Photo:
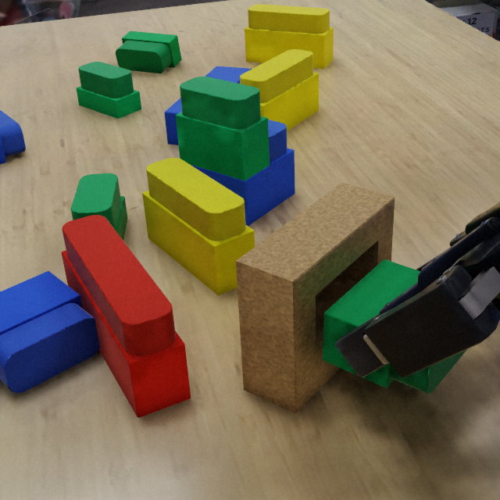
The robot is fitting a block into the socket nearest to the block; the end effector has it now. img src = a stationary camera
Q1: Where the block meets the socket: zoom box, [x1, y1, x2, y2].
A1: [260, 200, 460, 400]
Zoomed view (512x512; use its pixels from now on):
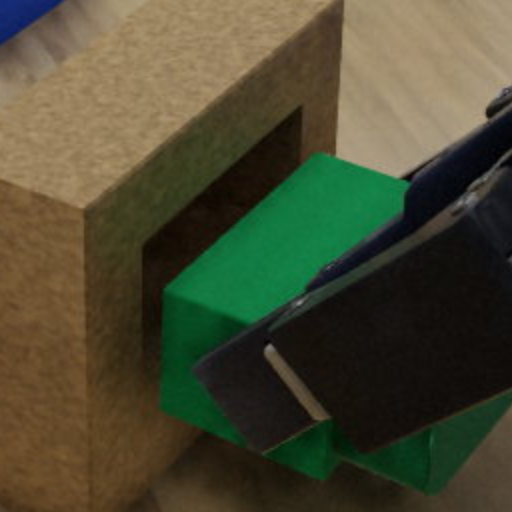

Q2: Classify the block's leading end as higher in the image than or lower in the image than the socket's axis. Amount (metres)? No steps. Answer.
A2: Lower, 0.0071 m

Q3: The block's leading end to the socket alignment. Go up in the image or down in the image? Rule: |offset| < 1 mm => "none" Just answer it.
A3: Up

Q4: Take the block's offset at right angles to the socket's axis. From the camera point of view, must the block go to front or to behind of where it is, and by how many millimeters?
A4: To front, 3.4 mm

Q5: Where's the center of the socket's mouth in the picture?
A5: (225, 235)

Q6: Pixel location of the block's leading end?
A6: (241, 277)

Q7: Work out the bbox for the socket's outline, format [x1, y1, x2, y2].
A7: [142, 102, 303, 376]

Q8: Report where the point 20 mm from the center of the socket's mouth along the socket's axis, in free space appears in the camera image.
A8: (308, 265)

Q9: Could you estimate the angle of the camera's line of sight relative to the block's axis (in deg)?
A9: 67°

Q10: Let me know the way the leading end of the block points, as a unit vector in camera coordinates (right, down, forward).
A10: [-0.80, -0.30, 0.52]

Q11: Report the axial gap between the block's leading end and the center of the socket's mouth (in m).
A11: 0.0052 m

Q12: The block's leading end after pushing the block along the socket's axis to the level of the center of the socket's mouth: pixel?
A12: (220, 269)

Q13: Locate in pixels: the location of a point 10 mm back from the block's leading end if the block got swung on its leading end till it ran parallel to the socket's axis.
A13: (282, 292)
